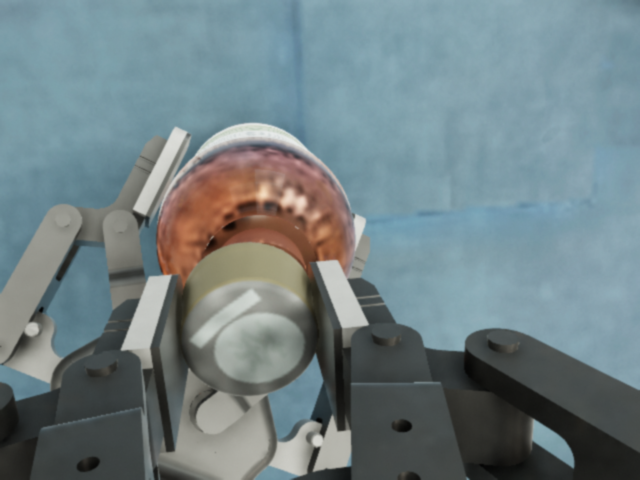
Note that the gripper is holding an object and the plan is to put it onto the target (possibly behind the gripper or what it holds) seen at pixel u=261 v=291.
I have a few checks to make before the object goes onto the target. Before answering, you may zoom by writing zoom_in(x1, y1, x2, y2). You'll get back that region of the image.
zoom_in(70, 190, 330, 450)
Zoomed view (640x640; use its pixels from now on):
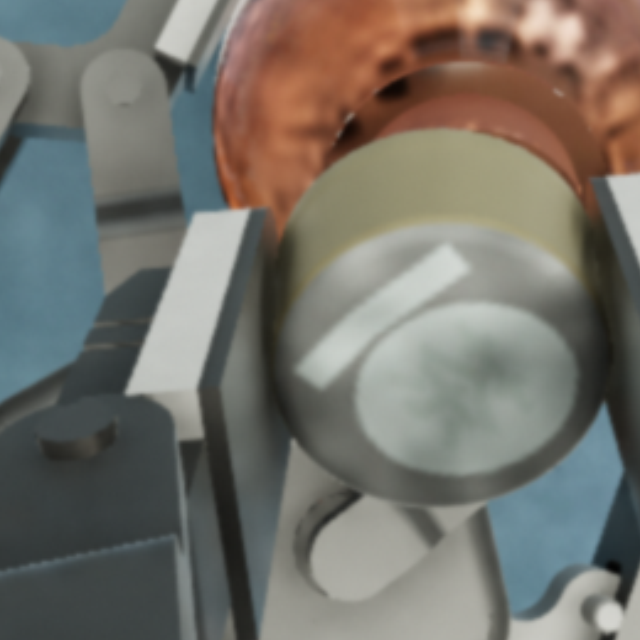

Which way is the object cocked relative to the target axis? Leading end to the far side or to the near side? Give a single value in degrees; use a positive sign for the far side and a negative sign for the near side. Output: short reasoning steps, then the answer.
If it were straight, the object would be seen about 19° from end-on
It's seen about 29° from end-on
Its tail end leans 29 - 19 = 10° to the far side, so its leading end points to the near side
So: -10

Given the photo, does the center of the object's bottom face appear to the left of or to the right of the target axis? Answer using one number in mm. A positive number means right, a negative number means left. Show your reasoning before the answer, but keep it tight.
Leading end at (439, 274), target at (470, 250)
Gap along the axis ≈ 5.9 mm
Pushed straight on, it lands at (439, 254)
Its miss has a component of 30.5 px left
Scale that way ≈ 10.03 px/mm
Offset = 30.5 / 10.03 = 3.0 mm
So: -3.0

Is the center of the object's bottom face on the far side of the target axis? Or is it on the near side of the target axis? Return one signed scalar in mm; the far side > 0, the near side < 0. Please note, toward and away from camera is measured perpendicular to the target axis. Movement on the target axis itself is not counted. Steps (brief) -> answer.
Leading end at (439, 274), target at (470, 250)
Gap along the axis ≈ 5.9 mm
Pushed straight on, it lands at (439, 254)
Its miss has a component of 2.5 px to the far side
Scale that way ≈ 9.48 px/mm
Offset = 2.5 / 9.48 = 0.3 mm
So: 0.3
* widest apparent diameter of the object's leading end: 322 px
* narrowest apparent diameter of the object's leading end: 279 px
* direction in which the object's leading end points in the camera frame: [-0.13, -0.39, 0.91]
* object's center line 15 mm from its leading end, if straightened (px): (439, 332)
